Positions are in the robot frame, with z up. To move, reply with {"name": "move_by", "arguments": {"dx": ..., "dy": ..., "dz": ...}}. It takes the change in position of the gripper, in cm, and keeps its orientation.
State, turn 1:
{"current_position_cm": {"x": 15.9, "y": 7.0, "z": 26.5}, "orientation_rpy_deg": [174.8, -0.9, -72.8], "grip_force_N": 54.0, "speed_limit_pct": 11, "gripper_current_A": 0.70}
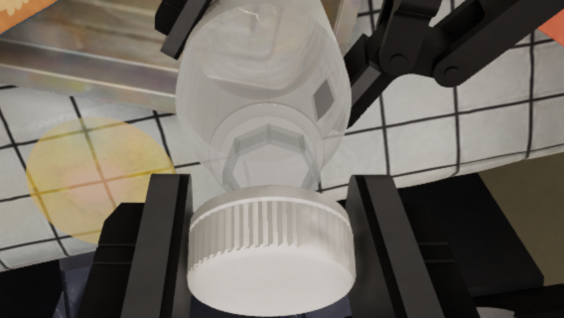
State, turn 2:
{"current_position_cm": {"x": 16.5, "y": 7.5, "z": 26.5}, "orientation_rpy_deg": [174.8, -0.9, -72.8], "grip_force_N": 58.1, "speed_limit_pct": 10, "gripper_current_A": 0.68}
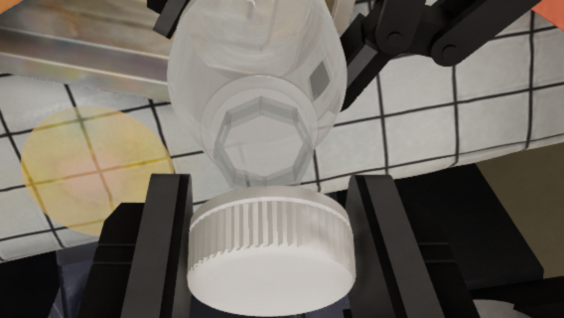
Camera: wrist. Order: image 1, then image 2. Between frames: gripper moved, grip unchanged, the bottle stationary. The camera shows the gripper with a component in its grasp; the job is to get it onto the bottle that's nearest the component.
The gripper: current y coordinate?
7.5 cm
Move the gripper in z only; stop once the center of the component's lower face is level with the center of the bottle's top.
{"name": "move_by", "arguments": {"dx": 0.0, "dy": 0.0, "dz": -3.9}}
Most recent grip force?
58.1 N
